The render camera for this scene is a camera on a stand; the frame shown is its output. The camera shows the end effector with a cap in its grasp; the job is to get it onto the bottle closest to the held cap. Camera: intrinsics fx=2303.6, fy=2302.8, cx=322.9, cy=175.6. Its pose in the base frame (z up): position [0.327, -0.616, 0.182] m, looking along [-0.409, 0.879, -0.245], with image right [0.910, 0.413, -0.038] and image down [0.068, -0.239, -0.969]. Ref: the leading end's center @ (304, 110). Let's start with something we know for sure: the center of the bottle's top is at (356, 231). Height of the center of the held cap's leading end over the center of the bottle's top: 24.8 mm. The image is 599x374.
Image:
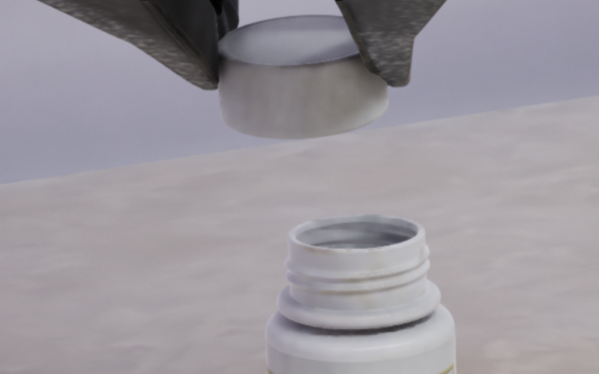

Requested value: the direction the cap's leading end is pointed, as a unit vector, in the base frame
[-0.02, 0.12, -0.99]
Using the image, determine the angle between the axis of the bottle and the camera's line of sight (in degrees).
74
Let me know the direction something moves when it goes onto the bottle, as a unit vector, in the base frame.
[0.00, 0.00, -1.00]
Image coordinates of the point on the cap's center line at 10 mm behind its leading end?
(300, 54)
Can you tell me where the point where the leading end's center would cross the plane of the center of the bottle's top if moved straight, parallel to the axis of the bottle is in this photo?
(310, 249)
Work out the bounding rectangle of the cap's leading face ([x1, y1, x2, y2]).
[220, 82, 388, 140]
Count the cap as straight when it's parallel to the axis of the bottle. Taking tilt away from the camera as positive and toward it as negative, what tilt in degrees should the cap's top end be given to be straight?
+7°
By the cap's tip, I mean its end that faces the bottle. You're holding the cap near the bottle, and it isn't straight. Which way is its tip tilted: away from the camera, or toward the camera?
away
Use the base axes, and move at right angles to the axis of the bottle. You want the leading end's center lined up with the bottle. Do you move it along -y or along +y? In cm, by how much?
1.3 cm +y
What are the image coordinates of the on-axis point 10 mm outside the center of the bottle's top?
(354, 176)
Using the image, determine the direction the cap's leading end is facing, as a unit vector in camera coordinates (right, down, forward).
[0.07, 0.93, 0.36]
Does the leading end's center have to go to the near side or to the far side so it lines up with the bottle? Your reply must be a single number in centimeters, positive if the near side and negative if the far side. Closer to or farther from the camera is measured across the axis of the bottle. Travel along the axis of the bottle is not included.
-1.1
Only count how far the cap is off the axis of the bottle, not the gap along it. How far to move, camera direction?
11 mm away from the camera.
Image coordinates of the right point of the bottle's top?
(425, 228)
